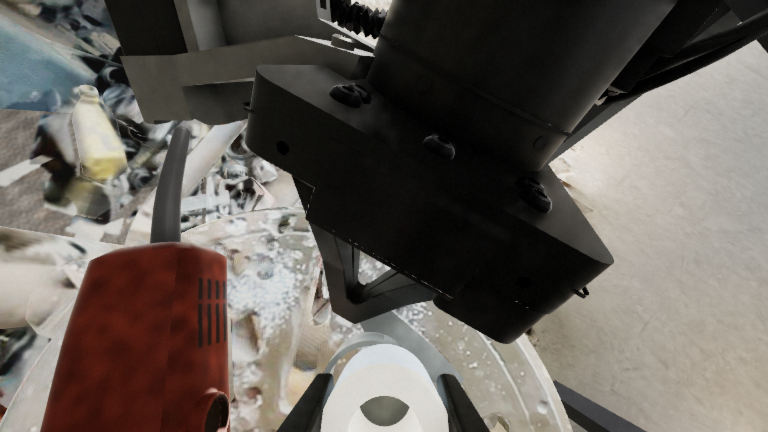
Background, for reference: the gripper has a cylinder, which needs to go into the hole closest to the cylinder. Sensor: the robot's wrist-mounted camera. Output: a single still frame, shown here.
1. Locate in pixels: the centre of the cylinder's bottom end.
(384, 394)

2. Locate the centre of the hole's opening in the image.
(369, 394)

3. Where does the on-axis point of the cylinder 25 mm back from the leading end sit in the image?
(384, 426)

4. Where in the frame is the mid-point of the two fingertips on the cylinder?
(385, 386)

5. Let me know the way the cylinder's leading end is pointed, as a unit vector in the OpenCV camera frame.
[0.00, 0.25, 0.97]

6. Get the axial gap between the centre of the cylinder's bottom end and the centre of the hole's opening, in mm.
9.4 mm

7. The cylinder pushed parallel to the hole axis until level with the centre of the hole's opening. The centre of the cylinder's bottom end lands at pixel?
(384, 385)

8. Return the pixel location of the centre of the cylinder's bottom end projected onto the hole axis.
(367, 404)

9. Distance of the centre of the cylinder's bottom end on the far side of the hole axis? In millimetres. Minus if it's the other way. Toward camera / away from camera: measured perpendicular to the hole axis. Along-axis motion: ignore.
-3.4

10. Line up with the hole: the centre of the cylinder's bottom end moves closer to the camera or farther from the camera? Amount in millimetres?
Farther, 3.4 mm

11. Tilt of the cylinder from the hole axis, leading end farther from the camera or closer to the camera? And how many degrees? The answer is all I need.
Farther, 0.9°
